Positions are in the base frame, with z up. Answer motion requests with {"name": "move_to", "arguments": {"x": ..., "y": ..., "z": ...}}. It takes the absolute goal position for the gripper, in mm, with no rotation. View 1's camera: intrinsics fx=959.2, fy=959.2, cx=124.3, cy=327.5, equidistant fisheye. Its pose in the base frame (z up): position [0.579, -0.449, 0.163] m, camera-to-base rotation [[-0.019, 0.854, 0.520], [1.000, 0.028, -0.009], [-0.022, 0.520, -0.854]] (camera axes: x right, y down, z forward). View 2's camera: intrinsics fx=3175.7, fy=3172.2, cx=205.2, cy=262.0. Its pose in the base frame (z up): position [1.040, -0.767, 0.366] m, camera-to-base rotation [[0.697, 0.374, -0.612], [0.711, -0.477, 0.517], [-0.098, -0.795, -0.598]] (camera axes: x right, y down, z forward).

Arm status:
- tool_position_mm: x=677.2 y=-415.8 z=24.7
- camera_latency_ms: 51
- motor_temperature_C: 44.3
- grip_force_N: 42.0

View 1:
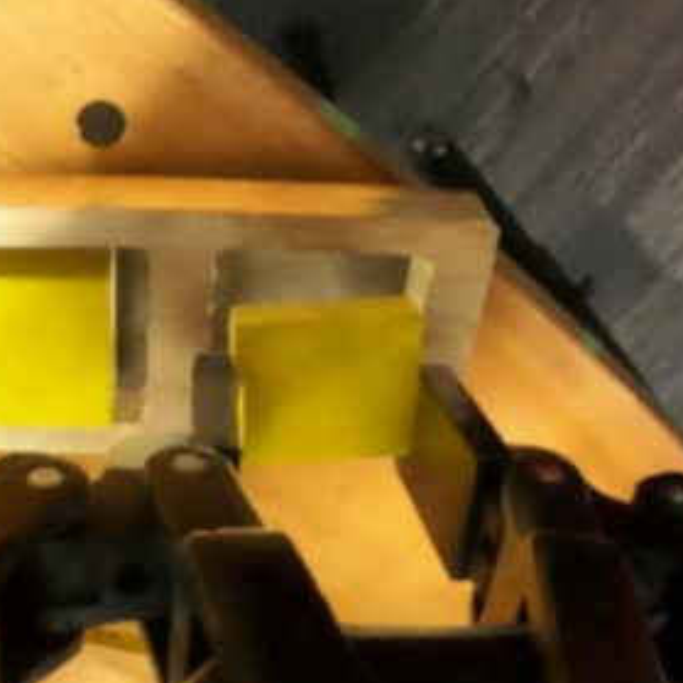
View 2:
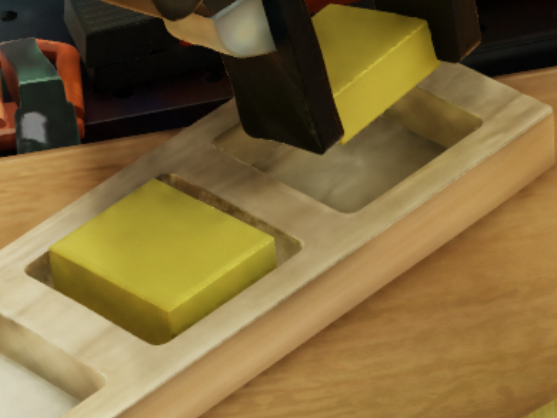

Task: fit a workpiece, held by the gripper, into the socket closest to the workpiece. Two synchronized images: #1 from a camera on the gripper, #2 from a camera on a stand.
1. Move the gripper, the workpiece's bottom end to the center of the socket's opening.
{"name": "move_to", "arguments": {"x": 677.4, "y": -415.5, "z": 15.9}}
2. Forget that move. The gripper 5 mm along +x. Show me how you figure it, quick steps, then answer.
Now at x=677.2 y=-415.8 z=24.7
Move by x=5.0 y=0.0 z=0.0
x: 677.2 + 5.0 = 682.2
y: -415.8 + 0.0 = -415.8
z: 24.7 + 0.0 = 24.7
So: {"name": "move_to", "arguments": {"x": 682.2, "y": -415.8, "z": 24.7}}
